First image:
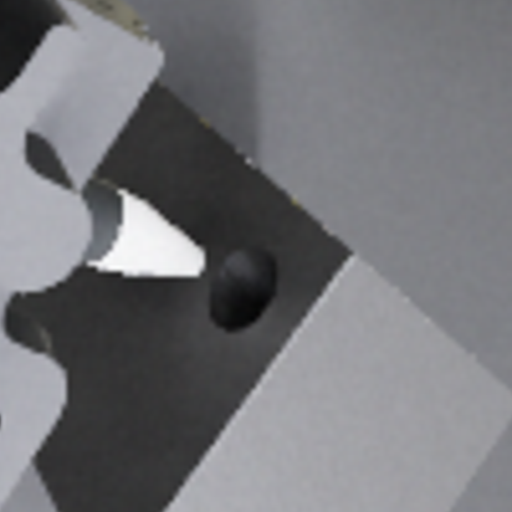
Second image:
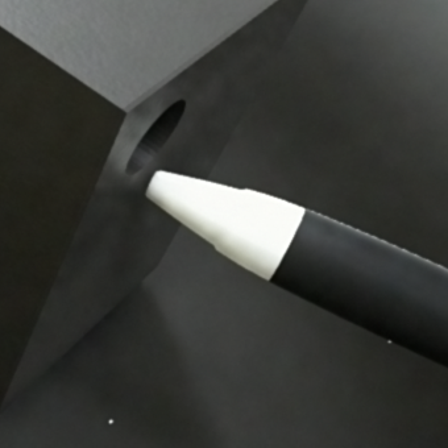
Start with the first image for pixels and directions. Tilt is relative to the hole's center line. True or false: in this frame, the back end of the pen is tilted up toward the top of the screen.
False
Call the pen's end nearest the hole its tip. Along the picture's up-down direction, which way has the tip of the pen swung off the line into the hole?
Upward
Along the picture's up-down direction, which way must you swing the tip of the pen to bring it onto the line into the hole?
Downward
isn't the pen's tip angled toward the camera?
no
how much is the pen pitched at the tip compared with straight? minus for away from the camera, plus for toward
-3°
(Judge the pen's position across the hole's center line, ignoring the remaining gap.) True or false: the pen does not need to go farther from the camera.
True
